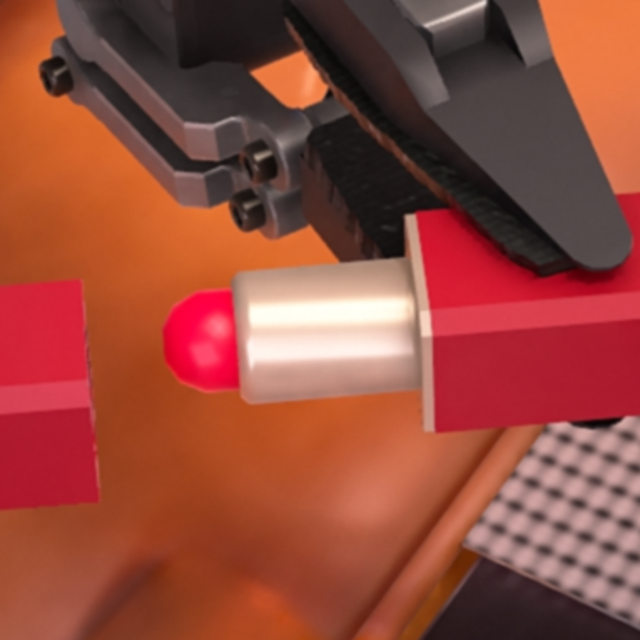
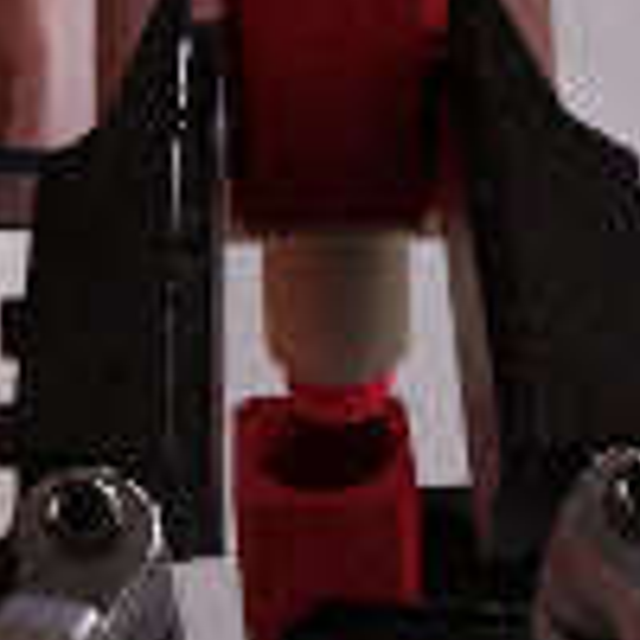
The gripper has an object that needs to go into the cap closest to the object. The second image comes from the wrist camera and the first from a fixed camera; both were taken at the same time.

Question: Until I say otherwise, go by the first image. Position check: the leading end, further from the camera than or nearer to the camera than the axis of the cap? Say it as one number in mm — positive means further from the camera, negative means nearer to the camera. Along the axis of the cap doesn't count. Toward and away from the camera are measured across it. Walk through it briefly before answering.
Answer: The first image: leading end at (163, 345), cap at (90, 390)
The second image: leading end at (339, 409), cap at (322, 446)
Let g be the gap along the axis, d the offset away from the first image's camera, and s the offset downward in the first image
s ≈ -4.5 mm
In the first image it looks 8.9 mm out along the axis: 1.0 g + 0.02 d = 8.9
In the second image it looks 2.1 mm across the axis (right is positive): -0.71 d - 0.7 s = 2.1
Solving: g = 8.9 mm, d = 1.5 mm
Answer: 1.5
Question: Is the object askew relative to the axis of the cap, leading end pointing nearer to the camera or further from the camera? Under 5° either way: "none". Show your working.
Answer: Leading end at (163, 345)
50 mm back along its center line: (588, 308)
If it were straight, that would be at (588, 310)
The difference has a component of 0.1 px nearer to the camera
At about 0.83 px/mm, that's 0.1 / 0.83 = 0.1 mm
Its tail end leans asin(0.1 / 50) = 0° that way
Answer: none
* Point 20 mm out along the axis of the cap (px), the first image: (261, 376)
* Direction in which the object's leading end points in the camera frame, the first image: [-1.00, 0.09, -0.02]
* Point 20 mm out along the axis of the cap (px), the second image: (316, 308)
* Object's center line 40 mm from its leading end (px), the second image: (332, 93)
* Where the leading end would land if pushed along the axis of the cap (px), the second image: (342, 469)
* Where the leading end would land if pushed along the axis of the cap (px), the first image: (87, 351)
